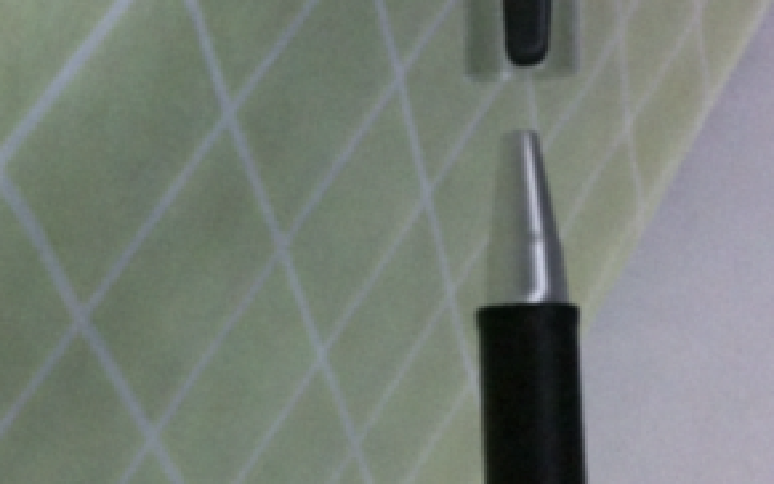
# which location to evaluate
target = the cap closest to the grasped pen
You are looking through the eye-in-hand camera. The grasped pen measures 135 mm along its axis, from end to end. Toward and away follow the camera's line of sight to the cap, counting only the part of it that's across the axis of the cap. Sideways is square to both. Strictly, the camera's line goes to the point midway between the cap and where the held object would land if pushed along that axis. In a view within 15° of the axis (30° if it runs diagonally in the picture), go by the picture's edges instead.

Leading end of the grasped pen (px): (518, 133)
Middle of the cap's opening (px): (521, 76)
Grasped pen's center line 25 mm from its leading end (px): (531, 419)
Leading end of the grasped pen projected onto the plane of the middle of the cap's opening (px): (517, 76)
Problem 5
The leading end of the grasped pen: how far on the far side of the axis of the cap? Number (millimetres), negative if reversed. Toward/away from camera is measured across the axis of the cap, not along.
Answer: 0
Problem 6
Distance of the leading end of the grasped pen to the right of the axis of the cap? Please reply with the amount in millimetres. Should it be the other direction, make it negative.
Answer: 0
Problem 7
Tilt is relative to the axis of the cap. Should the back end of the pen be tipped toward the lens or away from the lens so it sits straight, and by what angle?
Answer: Away from the lens, 9°
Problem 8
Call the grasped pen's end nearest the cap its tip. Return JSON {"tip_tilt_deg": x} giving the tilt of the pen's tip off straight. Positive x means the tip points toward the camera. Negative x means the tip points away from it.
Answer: {"tip_tilt_deg": -9}
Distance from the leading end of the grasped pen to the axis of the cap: 0 mm
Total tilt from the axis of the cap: 9°
